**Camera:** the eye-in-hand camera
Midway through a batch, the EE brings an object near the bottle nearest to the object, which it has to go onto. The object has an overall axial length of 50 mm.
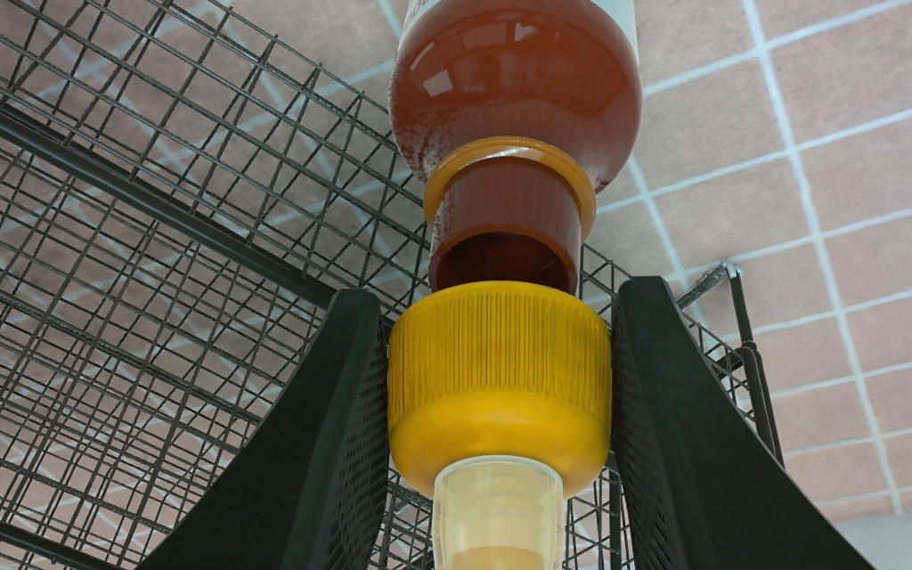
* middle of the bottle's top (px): [502, 282]
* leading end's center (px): [499, 345]
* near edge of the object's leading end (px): [505, 278]
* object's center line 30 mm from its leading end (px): [500, 542]
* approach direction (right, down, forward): [0.09, -0.69, 0.72]
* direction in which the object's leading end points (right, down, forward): [0.02, -0.80, 0.60]
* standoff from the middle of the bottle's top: 15.5 mm
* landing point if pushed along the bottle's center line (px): [504, 273]
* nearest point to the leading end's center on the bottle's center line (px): [496, 354]
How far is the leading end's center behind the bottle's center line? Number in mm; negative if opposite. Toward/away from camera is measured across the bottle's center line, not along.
-2.0
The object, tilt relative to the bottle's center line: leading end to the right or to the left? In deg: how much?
left, 4°
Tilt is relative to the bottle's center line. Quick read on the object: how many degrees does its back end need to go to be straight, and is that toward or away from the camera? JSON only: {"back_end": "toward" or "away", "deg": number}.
{"back_end": "toward", "deg": 9}
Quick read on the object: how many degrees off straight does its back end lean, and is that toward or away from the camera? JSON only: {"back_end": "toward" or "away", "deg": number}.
{"back_end": "away", "deg": 9}
